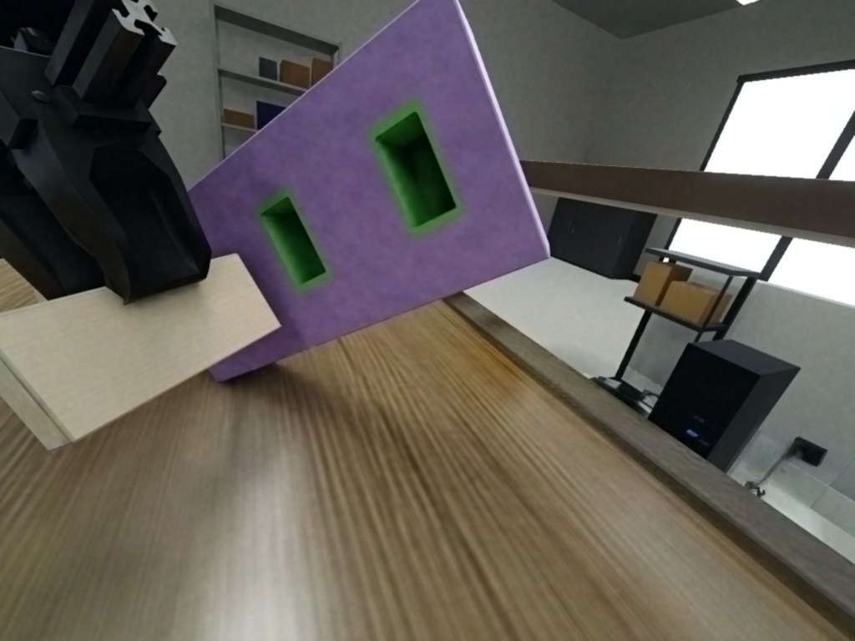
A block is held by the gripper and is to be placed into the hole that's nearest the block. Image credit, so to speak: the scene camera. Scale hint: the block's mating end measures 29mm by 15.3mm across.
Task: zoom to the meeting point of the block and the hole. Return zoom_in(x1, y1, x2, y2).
zoom_in(0, 60, 450, 510)
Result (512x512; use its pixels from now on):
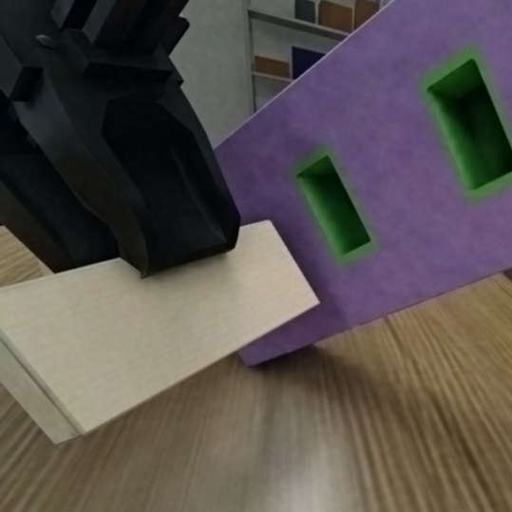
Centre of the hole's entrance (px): [332, 208]
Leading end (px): [282, 269]
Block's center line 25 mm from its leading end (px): [206, 300]
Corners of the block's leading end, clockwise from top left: [242, 236], [270, 218], [321, 302], [292, 315]
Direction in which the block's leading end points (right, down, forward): [0.33, -0.38, 0.86]
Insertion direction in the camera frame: [0.32, -0.32, 0.89]
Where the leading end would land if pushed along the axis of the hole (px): [320, 257]
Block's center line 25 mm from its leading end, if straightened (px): [205, 295]
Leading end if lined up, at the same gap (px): [293, 215]
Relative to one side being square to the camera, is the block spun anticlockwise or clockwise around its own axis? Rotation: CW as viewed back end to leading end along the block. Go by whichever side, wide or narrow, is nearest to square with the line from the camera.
Anticlockwise
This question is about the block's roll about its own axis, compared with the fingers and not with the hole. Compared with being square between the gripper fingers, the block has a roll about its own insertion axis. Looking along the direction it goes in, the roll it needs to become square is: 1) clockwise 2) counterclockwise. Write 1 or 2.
2
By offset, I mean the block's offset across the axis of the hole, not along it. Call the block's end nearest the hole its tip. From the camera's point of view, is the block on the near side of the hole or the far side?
The far side.
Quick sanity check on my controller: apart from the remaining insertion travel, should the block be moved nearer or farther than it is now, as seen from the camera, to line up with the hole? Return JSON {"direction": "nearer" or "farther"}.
{"direction": "nearer"}
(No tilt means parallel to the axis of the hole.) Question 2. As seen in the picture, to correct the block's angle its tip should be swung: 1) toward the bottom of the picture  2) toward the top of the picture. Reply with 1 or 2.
1
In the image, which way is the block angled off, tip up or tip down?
Tip up
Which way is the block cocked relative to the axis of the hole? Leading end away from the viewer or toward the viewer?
Toward
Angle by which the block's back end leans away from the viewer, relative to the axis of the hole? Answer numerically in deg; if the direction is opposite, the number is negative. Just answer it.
2
